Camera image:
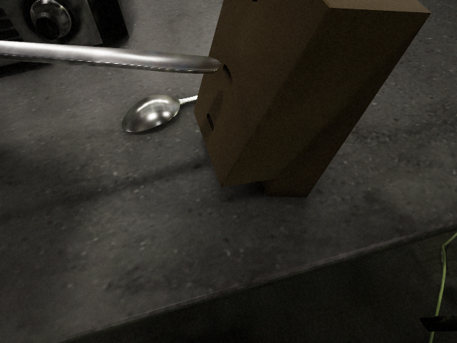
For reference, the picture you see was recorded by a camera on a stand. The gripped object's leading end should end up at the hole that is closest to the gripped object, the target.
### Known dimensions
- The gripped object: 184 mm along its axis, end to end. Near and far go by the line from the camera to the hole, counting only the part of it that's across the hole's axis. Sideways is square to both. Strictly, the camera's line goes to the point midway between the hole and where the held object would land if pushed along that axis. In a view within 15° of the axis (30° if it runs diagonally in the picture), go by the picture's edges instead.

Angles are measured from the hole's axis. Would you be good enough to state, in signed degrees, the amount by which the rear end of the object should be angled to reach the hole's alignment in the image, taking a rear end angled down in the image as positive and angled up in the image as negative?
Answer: +3°
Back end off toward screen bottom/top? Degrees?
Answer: Toward screen top, 3°
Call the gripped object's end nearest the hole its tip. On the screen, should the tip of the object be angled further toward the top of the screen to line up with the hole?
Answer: Yes
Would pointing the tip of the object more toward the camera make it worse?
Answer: No
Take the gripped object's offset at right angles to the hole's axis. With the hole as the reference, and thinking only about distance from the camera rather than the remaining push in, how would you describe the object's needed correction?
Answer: Further from the camera
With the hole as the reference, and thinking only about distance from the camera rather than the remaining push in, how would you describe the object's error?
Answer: Closer to the camera than the target
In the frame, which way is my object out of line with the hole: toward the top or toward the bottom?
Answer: top
